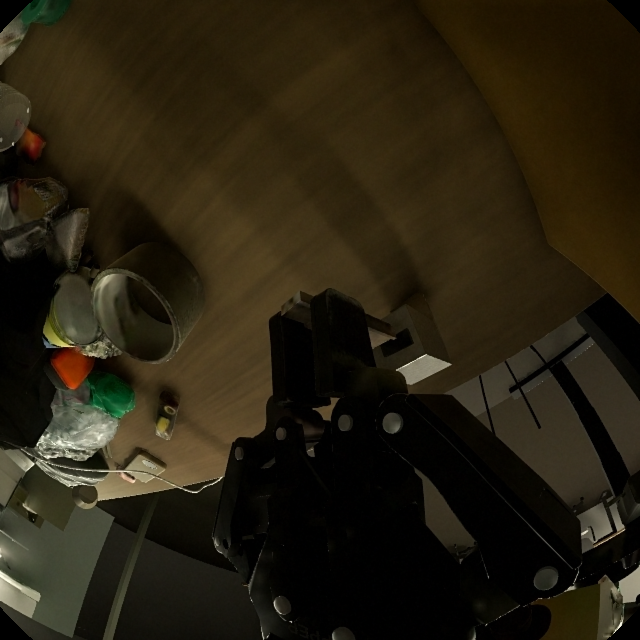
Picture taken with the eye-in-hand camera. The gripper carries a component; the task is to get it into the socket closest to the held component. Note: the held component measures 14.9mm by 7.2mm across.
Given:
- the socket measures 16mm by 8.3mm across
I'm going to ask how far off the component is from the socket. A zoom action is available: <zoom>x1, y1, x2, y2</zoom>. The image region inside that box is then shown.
<zoom>260, 240, 420, 400</zoom>
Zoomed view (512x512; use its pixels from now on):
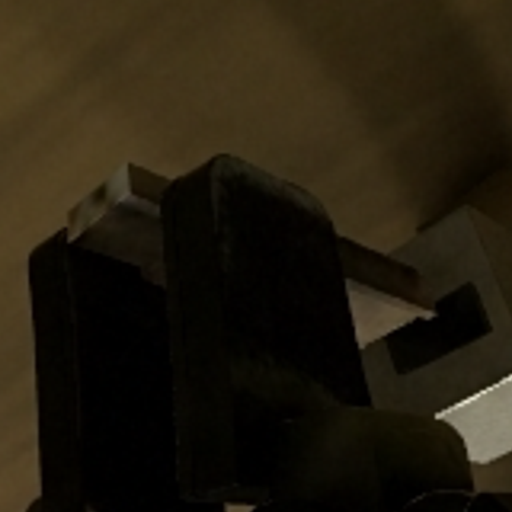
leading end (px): (392, 314)
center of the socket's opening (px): (436, 331)
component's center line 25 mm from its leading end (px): (275, 270)
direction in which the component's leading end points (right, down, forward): [0.75, 0.27, 0.60]
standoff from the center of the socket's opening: 13.4 mm
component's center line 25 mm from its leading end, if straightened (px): (290, 275)
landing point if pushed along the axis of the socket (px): (436, 330)
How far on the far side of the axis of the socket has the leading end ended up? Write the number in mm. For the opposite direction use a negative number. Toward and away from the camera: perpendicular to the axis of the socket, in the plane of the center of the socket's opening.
0.1
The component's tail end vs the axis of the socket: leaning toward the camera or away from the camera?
away
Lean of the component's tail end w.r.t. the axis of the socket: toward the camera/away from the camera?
away
